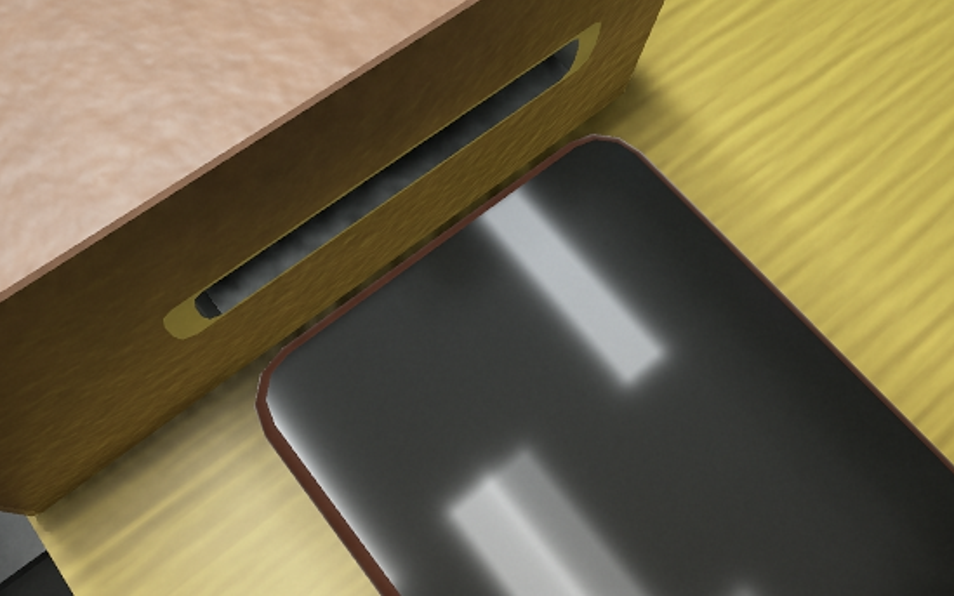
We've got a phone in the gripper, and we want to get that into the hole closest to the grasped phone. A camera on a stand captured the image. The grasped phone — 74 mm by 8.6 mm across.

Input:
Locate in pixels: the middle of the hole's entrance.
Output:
[403, 172]

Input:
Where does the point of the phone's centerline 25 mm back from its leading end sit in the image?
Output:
[538, 366]

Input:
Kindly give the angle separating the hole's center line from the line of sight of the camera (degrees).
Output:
68°

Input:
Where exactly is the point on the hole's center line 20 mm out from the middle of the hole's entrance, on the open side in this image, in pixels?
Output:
[482, 262]

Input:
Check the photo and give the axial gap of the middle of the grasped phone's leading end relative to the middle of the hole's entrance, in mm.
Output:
13 mm

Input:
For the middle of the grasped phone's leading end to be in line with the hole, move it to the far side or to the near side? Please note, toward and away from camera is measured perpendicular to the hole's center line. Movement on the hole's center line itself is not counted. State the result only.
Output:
Far side

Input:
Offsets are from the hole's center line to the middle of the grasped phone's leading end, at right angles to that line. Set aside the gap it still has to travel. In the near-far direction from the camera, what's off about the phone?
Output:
It's too near the camera.

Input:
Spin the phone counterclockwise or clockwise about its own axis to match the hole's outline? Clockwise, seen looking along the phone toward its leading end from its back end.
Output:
Counterclockwise

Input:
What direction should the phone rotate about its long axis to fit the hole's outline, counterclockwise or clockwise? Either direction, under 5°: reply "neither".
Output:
neither
